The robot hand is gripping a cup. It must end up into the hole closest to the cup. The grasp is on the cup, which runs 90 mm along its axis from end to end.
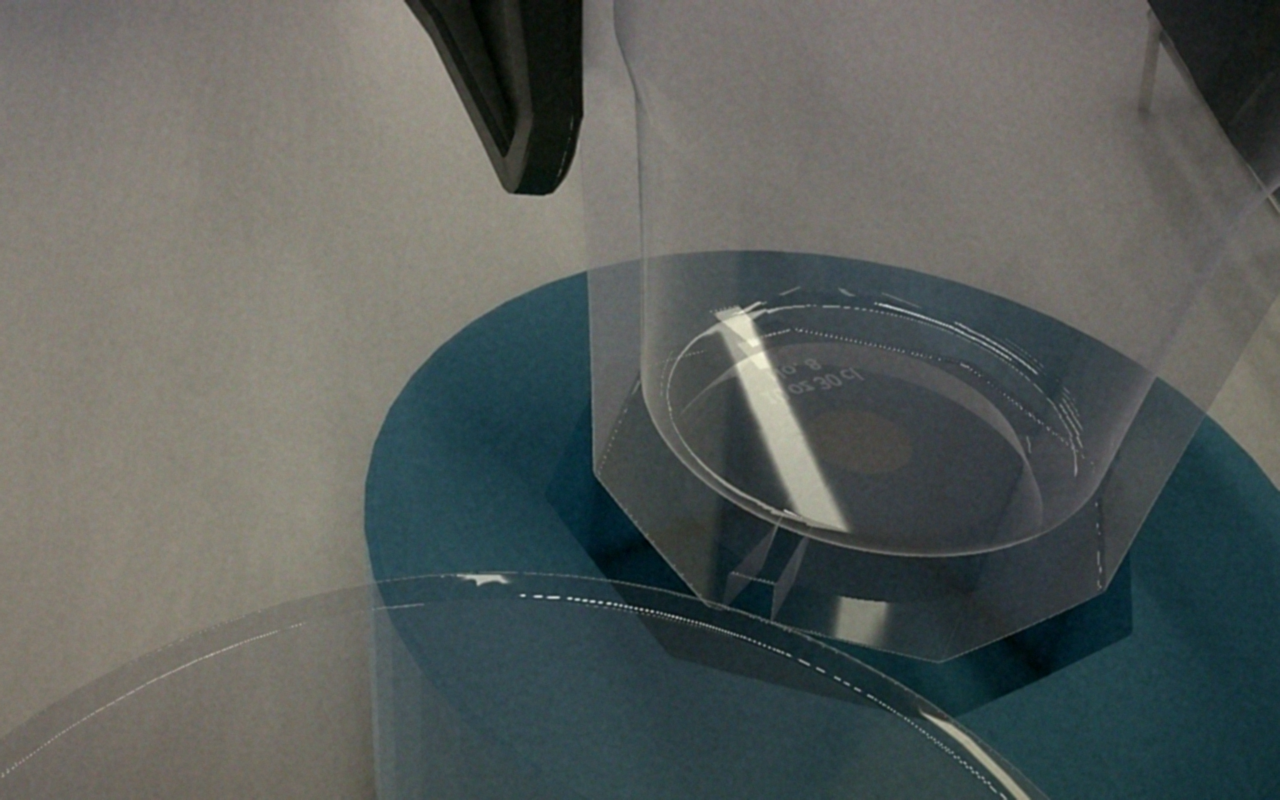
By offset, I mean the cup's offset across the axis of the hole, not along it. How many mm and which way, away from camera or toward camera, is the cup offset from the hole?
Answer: 4.0 mm toward the camera.

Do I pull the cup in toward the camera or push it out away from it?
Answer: Push it out away from the camera, 4.0 mm.

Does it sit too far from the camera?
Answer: No.

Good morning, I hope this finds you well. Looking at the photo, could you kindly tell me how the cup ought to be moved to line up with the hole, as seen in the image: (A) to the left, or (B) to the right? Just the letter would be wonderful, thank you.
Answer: A

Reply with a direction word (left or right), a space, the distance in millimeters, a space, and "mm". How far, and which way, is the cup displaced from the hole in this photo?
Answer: right 0.7 mm

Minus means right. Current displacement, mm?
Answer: -0.7 mm
